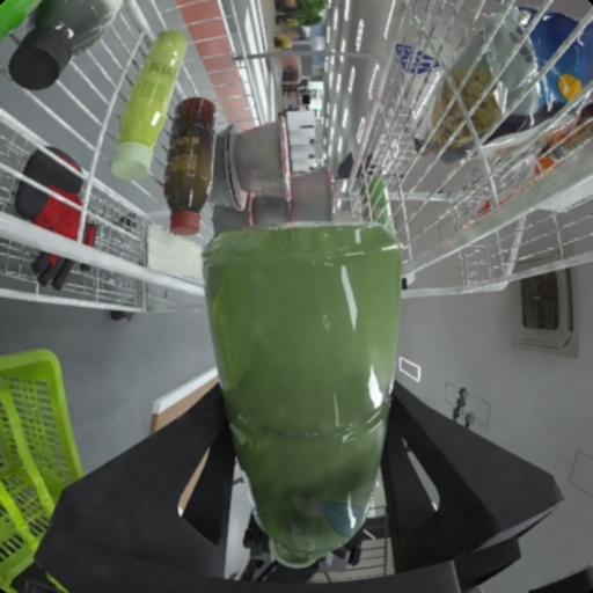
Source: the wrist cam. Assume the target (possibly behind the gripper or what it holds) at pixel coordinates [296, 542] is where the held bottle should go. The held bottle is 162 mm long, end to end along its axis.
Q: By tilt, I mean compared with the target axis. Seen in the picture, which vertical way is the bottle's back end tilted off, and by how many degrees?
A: Up, 14°

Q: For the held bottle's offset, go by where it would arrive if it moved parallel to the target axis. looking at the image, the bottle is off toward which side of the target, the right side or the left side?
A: the right side

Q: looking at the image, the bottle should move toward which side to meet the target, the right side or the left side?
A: the left side

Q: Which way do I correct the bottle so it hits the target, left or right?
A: left
